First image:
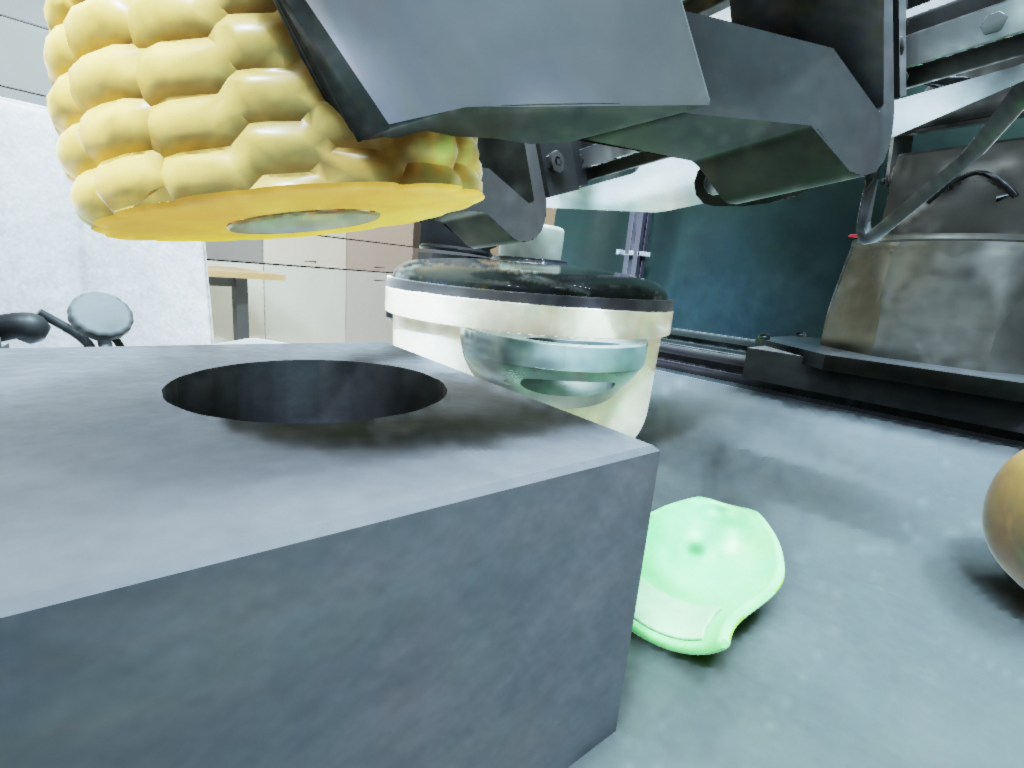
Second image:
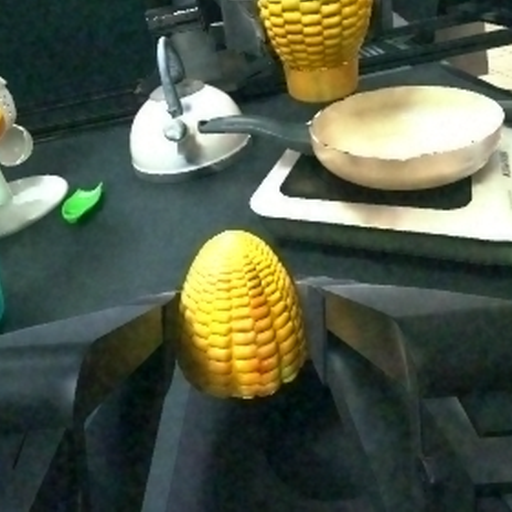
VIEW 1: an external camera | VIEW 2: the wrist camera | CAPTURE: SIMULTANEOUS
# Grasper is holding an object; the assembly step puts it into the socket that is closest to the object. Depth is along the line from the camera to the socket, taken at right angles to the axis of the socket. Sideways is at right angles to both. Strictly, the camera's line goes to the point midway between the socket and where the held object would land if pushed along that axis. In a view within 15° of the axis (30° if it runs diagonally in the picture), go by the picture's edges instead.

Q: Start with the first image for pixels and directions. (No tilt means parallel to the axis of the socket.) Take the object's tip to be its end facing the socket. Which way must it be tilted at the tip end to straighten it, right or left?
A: left
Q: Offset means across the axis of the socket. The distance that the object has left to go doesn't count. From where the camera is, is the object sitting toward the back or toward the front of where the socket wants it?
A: front
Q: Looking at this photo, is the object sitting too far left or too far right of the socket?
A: It's sitting too far left.
